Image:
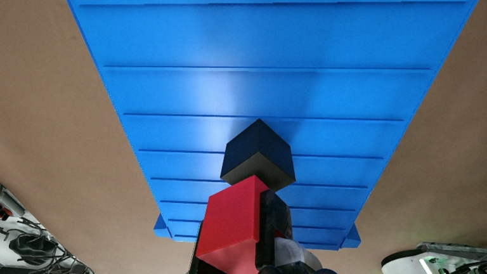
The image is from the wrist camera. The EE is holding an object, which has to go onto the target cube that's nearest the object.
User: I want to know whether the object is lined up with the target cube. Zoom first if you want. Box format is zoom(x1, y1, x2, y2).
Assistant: zoom(170, 104, 340, 274)
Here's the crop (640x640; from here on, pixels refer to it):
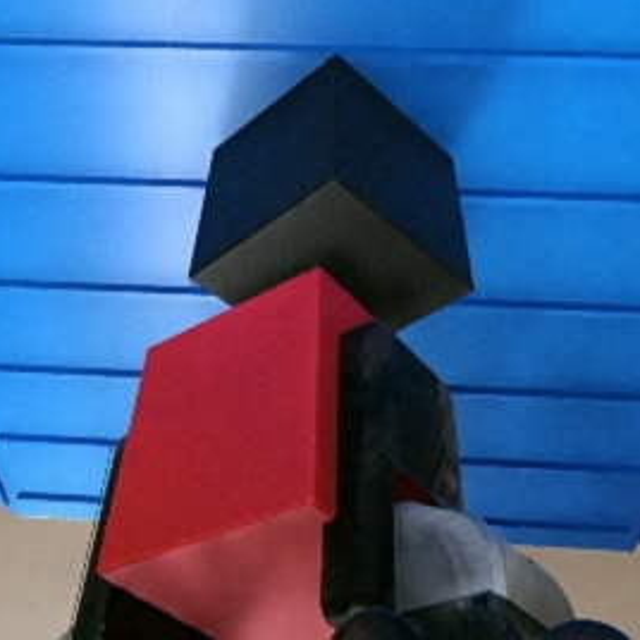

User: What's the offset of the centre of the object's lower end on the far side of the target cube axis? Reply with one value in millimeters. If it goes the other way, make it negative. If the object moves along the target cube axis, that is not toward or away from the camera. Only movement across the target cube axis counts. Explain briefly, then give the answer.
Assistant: Leading end at [297, 366], target cube at [329, 284]
Gap along the axis ≈ 12.7 mm
Pushed straight on, it lands at [300, 305]
Its miss has a component of 22.0 px farther from the camera
Scale that way ≈ 3.78 px/mm
Offset = 22.0 / 3.78 = 5.8 mm
Answer: +5.8

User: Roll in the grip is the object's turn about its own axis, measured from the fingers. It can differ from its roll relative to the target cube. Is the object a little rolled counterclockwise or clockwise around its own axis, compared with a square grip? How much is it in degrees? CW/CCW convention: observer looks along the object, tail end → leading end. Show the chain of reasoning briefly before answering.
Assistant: Across its leading end, its midline runs from [216, 400] to [387, 328]
Square in the fingers, that would run from [219, 402] to [384, 325]
So it's rolled about 2° clockwise
Answer: Clockwise, 2°

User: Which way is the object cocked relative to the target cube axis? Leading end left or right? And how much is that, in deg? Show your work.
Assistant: Leading end at [297, 366]
30 mm back along its center line: [287, 555]
If it were straight, that would be at [286, 556]
The difference has a component of 0.5 px right
At about 7.44 px/mm, that's 0.5 / 7.44 = 0.1 mm
Its tail end leans asin(0.1 / 30) = 0° that way
Answer: 0°

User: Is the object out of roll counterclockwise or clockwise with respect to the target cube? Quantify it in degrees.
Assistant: Clockwise, 7°

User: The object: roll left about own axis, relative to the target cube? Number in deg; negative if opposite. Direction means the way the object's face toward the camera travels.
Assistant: -7

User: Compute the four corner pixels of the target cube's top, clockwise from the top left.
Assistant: [185, 278], [335, 175], [477, 291], [325, 372]

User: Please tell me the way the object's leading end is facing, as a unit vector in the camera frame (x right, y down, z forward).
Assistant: [0.06, -0.61, 0.79]

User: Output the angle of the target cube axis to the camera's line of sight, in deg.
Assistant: 49°
